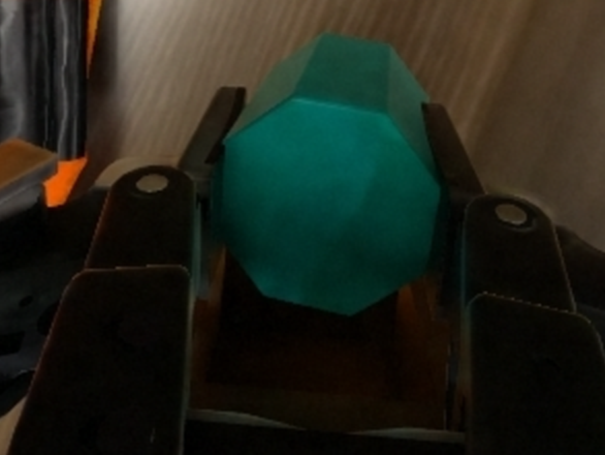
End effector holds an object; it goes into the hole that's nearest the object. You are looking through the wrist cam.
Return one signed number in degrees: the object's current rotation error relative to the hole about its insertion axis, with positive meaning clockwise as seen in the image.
7

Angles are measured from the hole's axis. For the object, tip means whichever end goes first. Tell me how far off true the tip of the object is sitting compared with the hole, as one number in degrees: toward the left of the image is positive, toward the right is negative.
3°

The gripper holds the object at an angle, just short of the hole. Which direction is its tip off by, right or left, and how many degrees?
Left, 3 degrees

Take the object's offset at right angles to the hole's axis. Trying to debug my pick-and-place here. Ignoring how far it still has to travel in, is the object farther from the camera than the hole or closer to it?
Farther

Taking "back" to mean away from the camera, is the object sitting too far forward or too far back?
too far back

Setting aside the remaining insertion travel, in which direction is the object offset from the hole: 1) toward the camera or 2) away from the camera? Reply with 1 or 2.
2

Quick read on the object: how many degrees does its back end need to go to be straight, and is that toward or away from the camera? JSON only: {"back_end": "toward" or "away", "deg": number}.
{"back_end": "away", "deg": 7}

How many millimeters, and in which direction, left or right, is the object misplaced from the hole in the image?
0.7 mm, right

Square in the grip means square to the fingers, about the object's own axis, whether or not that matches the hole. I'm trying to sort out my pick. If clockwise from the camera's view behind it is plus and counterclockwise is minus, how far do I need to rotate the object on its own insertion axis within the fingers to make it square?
-6°
